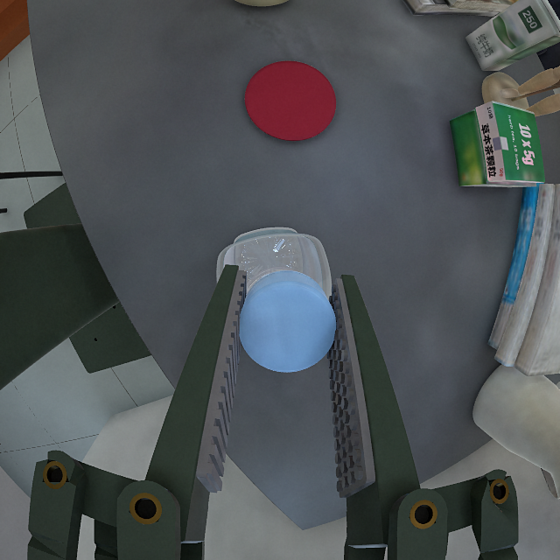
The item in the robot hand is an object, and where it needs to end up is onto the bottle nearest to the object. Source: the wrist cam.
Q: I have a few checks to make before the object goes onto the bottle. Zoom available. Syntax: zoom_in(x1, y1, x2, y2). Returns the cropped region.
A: zoom_in(180, 210, 360, 390)
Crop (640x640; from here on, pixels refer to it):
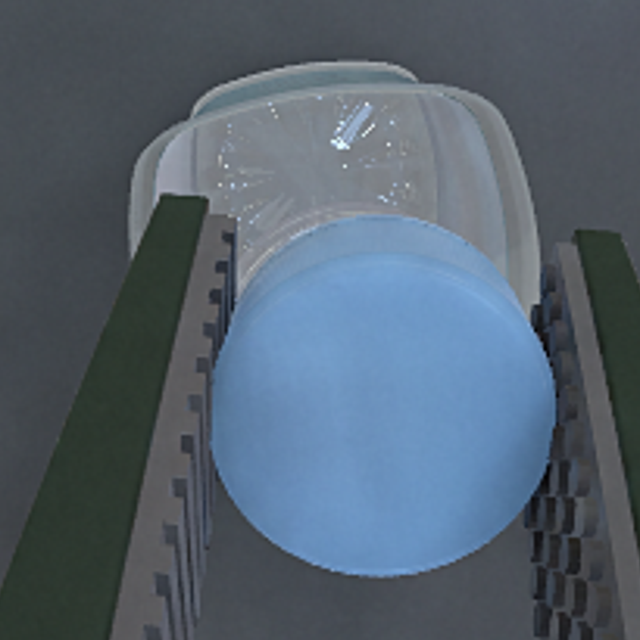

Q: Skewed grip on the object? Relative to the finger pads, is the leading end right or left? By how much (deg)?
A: 0°

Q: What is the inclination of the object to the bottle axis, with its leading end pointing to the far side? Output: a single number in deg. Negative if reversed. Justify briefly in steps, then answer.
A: If it were straight, the object would be seen about 20° from end-on
It's seen about 18° from end-on
Its tail end leans 20 - 18 = 2° to the near side, so its leading end points to the far side
=> 2

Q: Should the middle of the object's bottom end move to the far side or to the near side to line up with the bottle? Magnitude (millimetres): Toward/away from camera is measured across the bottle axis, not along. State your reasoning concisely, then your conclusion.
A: Leading end at x=377, y=362, bottle at x=351, y=337
Gap along the axis ≈ 19.5 mm
Pushed straight on, it lands at x=362, y=310
Its miss has a component of 23.4 px to the near side
Scale that way ≈ 7.77 px/mm
Offset = 23.4 / 7.77 = 3.0 mm
=> Far side, 3.0 mm

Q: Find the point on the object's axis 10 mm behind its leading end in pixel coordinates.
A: x=380, y=394

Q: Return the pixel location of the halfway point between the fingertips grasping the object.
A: x=381, y=320

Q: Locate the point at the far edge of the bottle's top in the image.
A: x=382, y=458

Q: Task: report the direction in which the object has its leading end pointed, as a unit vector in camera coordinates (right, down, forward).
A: [-0.01, -0.20, 0.98]

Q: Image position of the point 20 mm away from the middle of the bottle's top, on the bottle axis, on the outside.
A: x=364, y=394

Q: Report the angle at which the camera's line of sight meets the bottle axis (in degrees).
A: 18°

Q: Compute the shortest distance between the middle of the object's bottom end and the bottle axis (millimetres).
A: 3.7 mm
